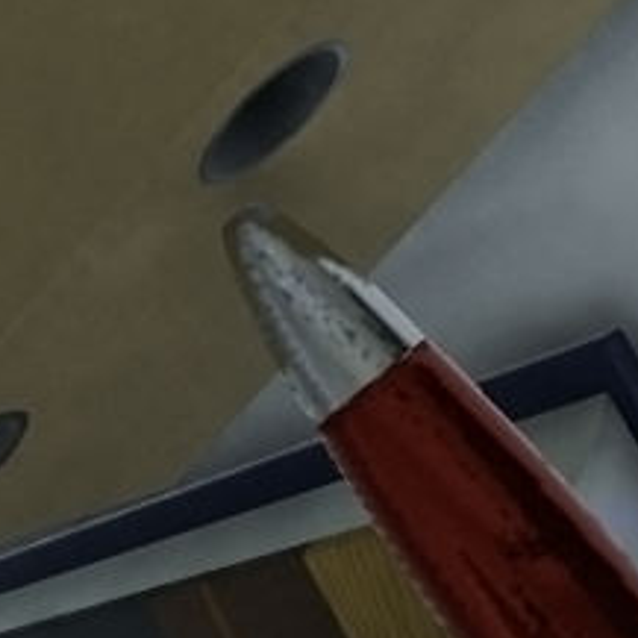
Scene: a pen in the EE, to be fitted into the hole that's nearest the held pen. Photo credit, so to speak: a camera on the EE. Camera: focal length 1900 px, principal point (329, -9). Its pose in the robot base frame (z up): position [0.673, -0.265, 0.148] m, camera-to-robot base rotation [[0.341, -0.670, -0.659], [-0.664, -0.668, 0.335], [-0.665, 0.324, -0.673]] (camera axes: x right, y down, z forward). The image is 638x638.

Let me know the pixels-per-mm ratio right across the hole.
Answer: 13.9
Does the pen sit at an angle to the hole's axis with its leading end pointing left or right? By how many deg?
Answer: right, 5°
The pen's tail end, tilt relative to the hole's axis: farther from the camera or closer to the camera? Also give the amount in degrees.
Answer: farther, 9°
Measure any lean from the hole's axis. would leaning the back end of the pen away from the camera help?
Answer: no
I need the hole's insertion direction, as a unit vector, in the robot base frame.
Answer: [0.00, 1.00, 0.00]
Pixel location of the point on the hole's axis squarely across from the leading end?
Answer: (309, 148)
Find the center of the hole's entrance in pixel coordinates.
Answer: (275, 113)
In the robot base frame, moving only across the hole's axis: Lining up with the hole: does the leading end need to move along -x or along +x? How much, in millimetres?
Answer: +x, 4 mm
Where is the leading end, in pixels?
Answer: (239, 214)
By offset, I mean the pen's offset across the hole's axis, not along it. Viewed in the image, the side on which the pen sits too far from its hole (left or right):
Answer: Left
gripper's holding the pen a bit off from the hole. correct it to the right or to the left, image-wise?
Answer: to the right
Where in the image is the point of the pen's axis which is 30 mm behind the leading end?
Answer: (508, 558)
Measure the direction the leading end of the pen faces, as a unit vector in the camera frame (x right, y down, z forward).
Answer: [-0.62, -0.76, 0.19]
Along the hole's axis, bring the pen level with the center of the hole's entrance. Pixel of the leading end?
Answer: (206, 178)
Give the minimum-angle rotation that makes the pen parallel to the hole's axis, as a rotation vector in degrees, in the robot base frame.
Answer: [-2, 0, 10]
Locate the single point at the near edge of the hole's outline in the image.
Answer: (258, 91)
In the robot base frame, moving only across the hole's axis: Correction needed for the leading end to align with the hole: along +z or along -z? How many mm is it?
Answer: -z, 5 mm
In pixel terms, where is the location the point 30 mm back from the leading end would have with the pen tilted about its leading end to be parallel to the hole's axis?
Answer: (534, 536)
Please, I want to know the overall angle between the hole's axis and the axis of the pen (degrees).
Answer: 10°
